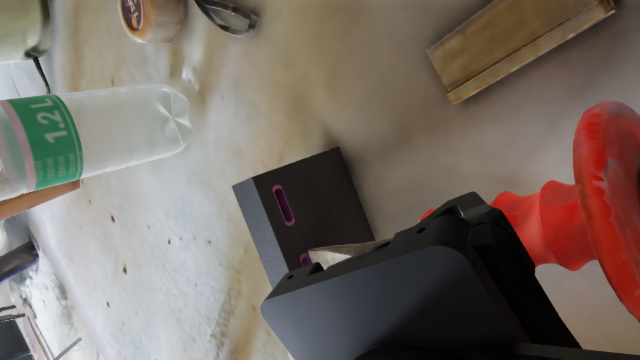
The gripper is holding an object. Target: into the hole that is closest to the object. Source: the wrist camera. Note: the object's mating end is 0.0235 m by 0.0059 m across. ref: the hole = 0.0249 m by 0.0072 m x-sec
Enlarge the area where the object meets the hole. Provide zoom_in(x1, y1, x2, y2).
zoom_in(260, 240, 360, 340)
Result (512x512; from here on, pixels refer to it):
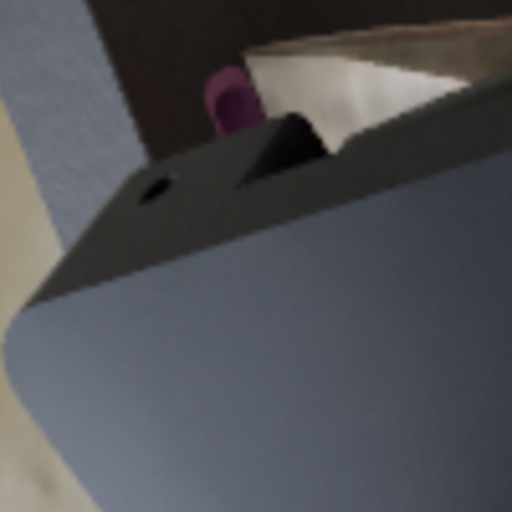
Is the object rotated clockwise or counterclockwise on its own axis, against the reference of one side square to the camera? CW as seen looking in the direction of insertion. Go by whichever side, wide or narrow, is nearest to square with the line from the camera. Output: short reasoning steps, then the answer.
Across its leading end, its midline runs from (244, 53) to (308, 210)
Square to the camera, that would run from (264, 46) to (289, 218)
So it's rolled about 17° counterclockwise
Answer: Counterclockwise
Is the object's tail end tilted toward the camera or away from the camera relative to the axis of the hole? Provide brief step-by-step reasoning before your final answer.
If it were straight, the object would be seen about 42° from end-on
It's seen about 35° from end-on
Its tail end leans 42 - 35 = 7° toward the camera, so its leading end points away from the camera
Answer: Toward
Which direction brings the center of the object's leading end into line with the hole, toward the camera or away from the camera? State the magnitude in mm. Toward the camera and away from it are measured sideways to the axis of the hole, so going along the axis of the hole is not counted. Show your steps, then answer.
Leading end at (276, 131), hole at (260, 172)
Gap along the axis ≈ 4.9 mm
Pushed straight in, it lands at (252, 135)
Its miss has a component of 2.8 px toward the camera
Scale that way ≈ 5.52 px/mm
Offset = 2.8 / 5.52 = 0.5 mm
Answer: Away, 0.5 mm
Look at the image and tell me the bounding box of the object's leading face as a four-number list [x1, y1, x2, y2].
[240, 50, 312, 213]
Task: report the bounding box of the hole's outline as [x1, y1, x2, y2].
[215, 84, 303, 261]
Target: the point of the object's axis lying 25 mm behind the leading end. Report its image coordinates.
(388, 114)
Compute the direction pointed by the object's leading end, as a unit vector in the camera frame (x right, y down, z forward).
[-0.58, 0.25, 0.78]
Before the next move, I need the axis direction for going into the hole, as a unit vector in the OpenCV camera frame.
[-0.67, 0.24, 0.70]
